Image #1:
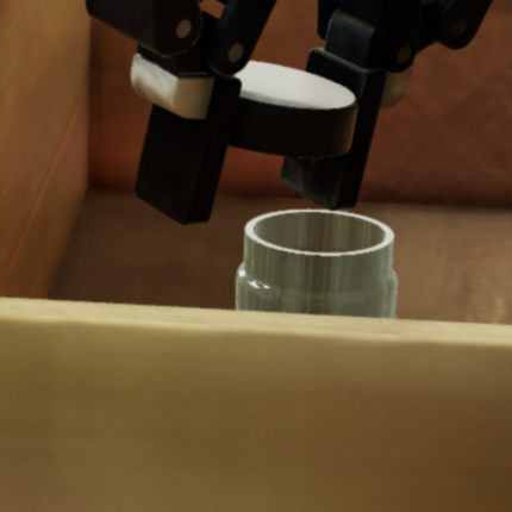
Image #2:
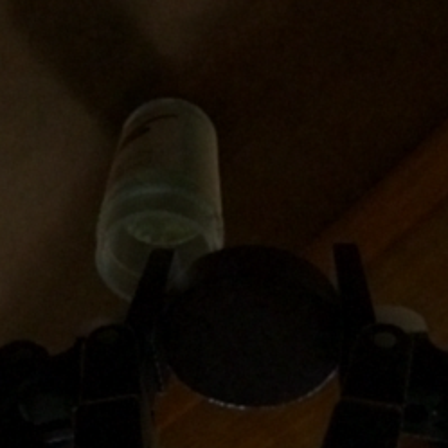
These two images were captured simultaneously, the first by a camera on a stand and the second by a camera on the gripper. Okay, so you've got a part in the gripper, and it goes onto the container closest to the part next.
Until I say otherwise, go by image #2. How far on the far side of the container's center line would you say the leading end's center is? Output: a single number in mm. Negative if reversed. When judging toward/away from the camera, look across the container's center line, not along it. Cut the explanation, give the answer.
-8
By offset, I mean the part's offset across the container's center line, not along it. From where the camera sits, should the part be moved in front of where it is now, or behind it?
behind
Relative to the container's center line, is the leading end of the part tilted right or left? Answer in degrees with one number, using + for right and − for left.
8
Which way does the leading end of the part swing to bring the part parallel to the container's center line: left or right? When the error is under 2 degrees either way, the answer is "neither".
left
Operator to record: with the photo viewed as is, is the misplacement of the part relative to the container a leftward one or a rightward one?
Rightward
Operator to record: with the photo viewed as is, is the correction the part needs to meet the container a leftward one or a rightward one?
Leftward
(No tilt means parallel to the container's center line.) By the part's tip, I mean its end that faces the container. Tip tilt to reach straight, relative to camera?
4° toward the camera.
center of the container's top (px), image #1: (319, 231)
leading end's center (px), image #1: (262, 130)
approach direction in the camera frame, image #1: [-0.04, 0.95, 0.30]
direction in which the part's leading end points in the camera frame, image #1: [-0.18, 0.94, 0.27]
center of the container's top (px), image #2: (157, 263)
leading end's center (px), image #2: (253, 317)
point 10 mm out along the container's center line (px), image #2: (156, 284)
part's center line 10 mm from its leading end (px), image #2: (251, 344)
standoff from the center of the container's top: 33 mm
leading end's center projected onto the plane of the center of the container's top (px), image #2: (242, 239)
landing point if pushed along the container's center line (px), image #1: (257, 256)
